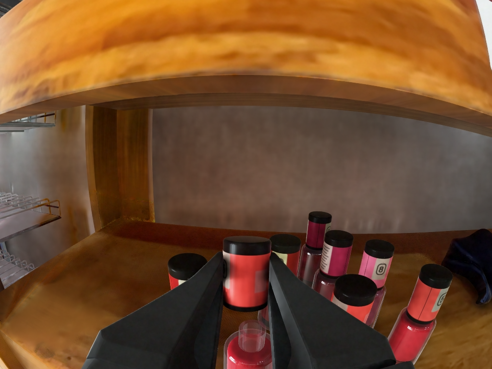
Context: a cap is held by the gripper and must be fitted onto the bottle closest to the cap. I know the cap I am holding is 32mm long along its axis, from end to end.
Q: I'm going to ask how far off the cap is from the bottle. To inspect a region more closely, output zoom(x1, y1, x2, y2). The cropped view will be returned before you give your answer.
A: zoom(190, 219, 340, 369)
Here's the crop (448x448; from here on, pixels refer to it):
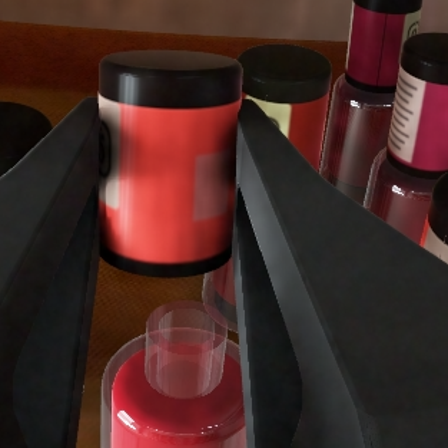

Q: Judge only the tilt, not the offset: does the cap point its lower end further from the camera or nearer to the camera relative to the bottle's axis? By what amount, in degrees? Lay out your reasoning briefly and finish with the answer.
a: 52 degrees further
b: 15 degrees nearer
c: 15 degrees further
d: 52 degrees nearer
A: If it were straight, the cap would be seen about 51° from end-on
It's seen about 66° from end-on
Its top leans 66 - 51 = 15° further from the camera, so its lower end points nearer to the camera
So: b

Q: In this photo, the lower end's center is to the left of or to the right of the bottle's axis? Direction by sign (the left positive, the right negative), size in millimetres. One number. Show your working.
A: Lower end at (164, 249), bottle at (187, 326)
Gap along the axis ≈ 10.2 mm
Pushed straight on, it lands at (163, 294)
Its miss has a component of 25.8 px to the left
Scale that way ≈ 6.11 px/mm
Offset = 25.8 / 6.11 = 4.2 mm
So: 4.2

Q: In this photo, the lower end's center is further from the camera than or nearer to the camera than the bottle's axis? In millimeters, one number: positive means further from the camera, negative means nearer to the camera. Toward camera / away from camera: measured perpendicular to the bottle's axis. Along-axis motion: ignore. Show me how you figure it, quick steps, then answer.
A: Lower end at (164, 249), bottle at (187, 326)
Gap along the axis ≈ 10.2 mm
Pushed straight on, it lands at (163, 294)
Its miss has a component of 31.3 px further from the camera
Scale that way ≈ 4.03 px/mm
Offset = 31.3 / 4.03 = 7.8 mm
So: 7.8

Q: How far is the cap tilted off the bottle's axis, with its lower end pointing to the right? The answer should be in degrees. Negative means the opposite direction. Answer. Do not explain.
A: 1

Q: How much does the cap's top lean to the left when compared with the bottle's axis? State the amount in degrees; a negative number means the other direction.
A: 1

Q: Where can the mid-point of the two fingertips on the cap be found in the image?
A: (168, 128)

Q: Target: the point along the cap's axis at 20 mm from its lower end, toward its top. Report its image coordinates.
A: (168, 133)

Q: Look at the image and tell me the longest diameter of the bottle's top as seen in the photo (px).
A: 82

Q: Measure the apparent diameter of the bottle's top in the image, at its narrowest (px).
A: 55

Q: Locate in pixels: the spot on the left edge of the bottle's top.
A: (145, 324)

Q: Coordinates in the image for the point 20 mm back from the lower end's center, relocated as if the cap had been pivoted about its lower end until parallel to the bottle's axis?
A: (169, 146)

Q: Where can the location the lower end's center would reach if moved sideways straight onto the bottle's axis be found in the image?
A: (190, 281)
